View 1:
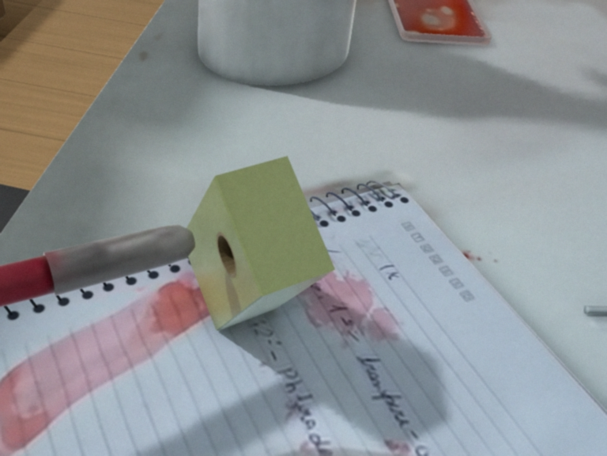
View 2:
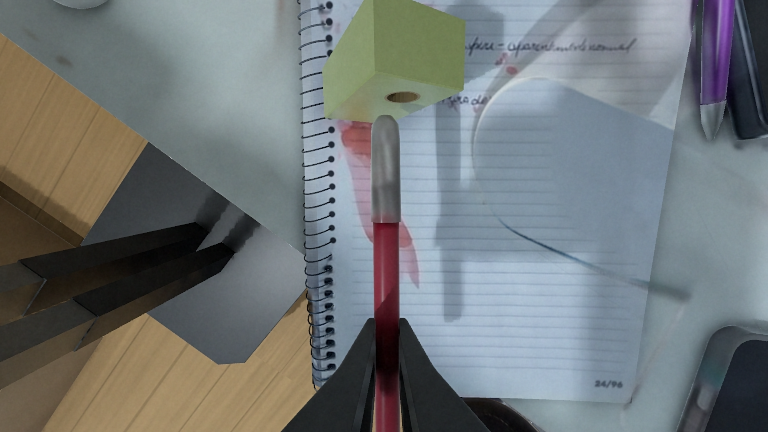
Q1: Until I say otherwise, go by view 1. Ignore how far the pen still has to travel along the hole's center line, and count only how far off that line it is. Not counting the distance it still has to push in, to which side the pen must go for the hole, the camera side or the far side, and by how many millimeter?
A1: To the camera side, 1.5 mm.
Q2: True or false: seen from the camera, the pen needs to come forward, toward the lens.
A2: True
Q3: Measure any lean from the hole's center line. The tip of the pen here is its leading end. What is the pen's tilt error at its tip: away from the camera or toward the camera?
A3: The tip is off by 3° away from the camera.
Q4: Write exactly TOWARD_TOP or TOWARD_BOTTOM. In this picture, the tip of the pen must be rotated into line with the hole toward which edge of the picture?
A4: TOWARD_TOP
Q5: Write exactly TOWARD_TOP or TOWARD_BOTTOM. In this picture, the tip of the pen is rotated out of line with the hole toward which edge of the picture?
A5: TOWARD_BOTTOM
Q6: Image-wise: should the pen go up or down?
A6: Down
